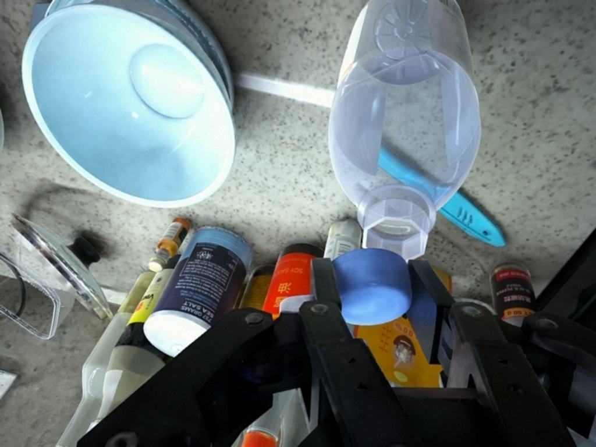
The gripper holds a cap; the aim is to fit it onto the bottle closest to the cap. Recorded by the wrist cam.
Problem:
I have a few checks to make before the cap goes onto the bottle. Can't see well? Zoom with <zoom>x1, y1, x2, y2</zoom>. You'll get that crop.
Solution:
<zoom>260, 150, 470, 360</zoom>
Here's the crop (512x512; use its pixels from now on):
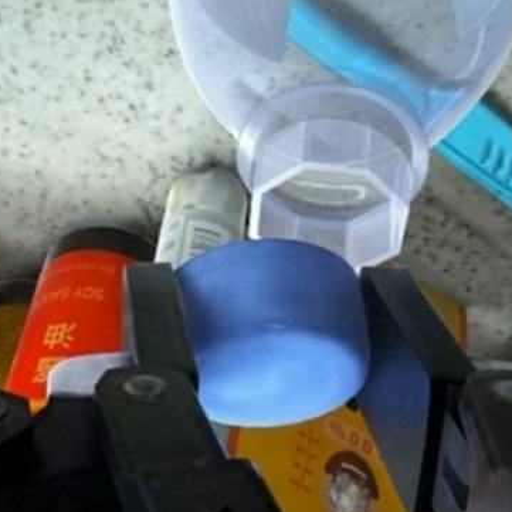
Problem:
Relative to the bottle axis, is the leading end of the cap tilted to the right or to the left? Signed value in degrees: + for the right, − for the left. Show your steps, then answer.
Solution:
Leading end at (258, 298)
10 mm back along its center line: (265, 352)
If it were straight, that would be at (253, 346)
The difference has a component of 12.7 px to the right
At about 6.59 px/mm, that's 12.7 / 6.59 = 1.9 mm
Its rear end leans asin(1.9 / 10) = 11° that way, so its leading end points to the left
So: -11
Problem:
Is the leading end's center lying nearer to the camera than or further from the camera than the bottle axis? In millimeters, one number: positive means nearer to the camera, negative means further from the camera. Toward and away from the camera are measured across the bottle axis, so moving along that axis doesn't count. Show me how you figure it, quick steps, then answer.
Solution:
Leading end at (258, 298), bottle at (326, 222)
Gap along the axis ≈ 13.5 mm
Pushed straight on, it lands at (265, 239)
Its miss has a component of 22.7 px further from the camera
Scale that way ≈ 4.31 px/mm
Offset = 22.7 / 4.31 = 5.3 mm
So: -5.3
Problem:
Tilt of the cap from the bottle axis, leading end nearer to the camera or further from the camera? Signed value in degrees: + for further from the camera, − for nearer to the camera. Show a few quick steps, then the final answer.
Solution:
If it were straight, the cap would be seen about 48° from end-on
It's seen about 56° from end-on
Its rear end leans 56 - 48 = 8° further from the camera, so its leading end points nearer to the camera
So: -8
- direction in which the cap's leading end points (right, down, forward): [0.00, -0.75, 0.66]
